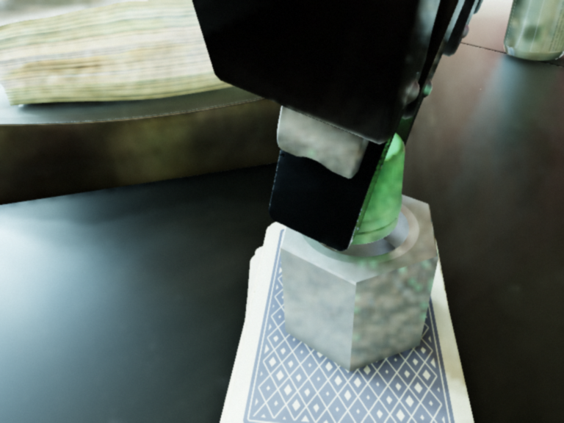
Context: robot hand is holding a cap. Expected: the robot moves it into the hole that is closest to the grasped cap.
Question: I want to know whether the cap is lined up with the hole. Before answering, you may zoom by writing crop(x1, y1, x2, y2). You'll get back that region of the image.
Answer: crop(280, 130, 470, 320)
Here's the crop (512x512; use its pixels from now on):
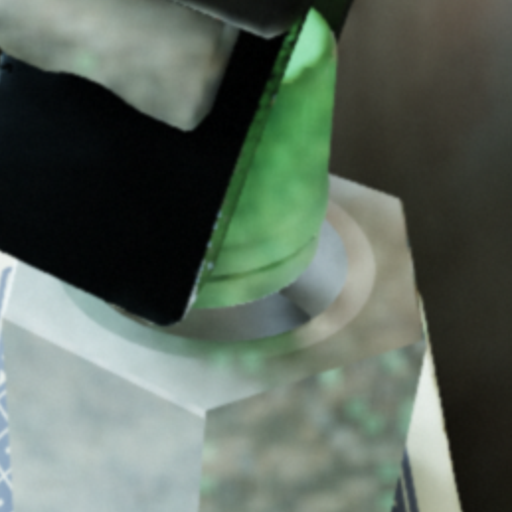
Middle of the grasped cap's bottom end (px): (192, 231)
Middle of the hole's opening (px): (211, 252)
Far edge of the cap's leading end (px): (197, 164)
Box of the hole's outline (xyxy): [79, 177, 348, 340]
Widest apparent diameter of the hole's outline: 268 px
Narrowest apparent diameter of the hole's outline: 163 px
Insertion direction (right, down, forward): [0.04, 0.80, 0.59]
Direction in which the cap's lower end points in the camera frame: [0.07, 0.81, 0.58]
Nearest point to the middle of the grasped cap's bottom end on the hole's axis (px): (212, 241)
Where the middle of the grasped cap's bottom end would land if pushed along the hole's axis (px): (191, 241)
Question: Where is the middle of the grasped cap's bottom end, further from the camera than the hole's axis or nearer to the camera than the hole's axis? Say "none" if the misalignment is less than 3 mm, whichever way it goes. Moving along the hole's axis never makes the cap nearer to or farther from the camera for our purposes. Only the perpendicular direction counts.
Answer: none
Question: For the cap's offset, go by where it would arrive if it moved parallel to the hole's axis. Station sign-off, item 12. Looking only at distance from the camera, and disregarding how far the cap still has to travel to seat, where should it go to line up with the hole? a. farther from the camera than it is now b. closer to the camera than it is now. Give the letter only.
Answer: b
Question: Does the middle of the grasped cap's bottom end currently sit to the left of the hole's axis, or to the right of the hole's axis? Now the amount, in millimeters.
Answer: 2 mm left
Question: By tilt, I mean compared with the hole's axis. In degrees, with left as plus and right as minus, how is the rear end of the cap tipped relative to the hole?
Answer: +2°
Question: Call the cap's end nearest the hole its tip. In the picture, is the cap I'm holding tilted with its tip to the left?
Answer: No
